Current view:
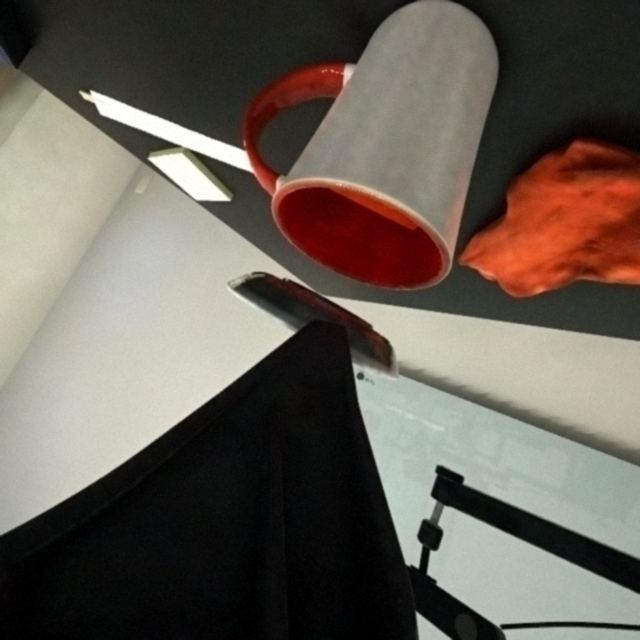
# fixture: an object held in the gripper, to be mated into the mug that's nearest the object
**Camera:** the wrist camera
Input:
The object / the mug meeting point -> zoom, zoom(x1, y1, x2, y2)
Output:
zoom(150, 60, 500, 410)
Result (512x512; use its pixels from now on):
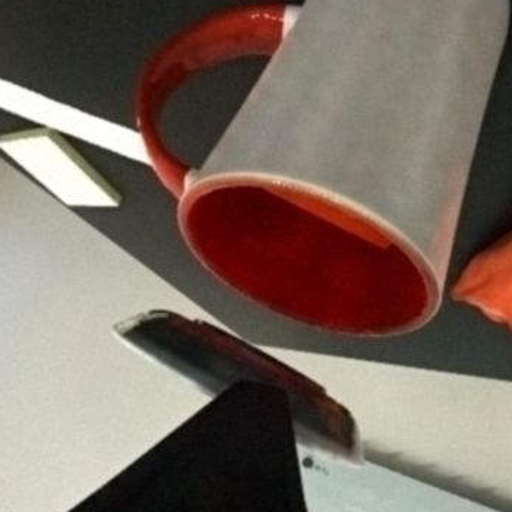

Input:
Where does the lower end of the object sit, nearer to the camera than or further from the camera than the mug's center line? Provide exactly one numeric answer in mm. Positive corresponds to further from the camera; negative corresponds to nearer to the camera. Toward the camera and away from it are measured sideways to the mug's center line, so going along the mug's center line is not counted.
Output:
-4.2

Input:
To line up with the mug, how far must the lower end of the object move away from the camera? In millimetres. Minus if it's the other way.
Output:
4.2

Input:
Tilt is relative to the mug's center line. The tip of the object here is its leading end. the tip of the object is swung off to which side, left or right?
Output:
right

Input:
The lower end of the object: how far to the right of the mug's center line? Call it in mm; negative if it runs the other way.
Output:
-1.5

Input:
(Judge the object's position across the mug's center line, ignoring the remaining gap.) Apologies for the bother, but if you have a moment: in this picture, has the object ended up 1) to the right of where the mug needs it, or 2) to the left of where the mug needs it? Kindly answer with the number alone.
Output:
2

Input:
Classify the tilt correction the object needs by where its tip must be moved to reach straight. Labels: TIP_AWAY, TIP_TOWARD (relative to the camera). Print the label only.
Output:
TIP_AWAY

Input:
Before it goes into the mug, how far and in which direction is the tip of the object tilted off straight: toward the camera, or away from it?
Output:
11.7° toward the camera
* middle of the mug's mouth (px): [299, 275]
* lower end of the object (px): [261, 354]
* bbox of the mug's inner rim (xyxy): [186, 189, 427, 333]
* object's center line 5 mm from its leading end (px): [253, 368]
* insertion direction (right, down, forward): [0.38, -0.91, 0.18]
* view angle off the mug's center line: 64.9 deg
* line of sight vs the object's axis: 87.7 deg
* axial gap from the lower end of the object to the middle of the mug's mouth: 31.6 mm
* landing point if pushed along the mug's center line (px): [298, 268]
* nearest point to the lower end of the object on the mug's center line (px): [264, 359]
